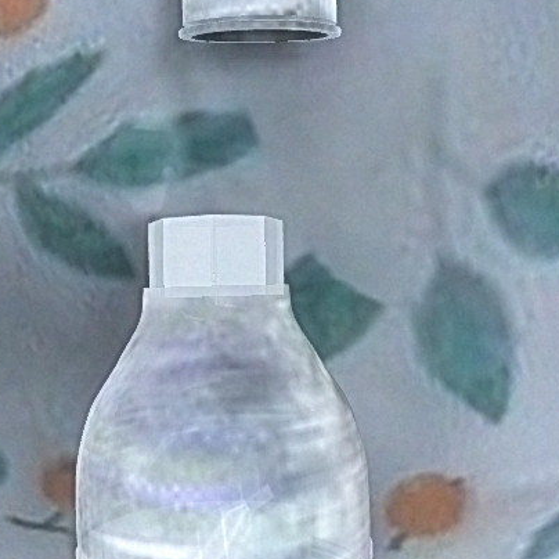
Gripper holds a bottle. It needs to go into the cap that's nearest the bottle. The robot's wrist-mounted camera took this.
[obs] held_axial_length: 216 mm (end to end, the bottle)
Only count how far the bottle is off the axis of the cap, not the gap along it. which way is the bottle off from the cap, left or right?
left
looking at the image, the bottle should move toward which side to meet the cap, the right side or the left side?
the right side
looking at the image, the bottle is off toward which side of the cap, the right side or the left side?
the left side
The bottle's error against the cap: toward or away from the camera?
Toward
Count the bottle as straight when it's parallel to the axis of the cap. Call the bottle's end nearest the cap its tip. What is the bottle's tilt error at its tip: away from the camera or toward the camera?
The tip is off by 14° away from the camera.
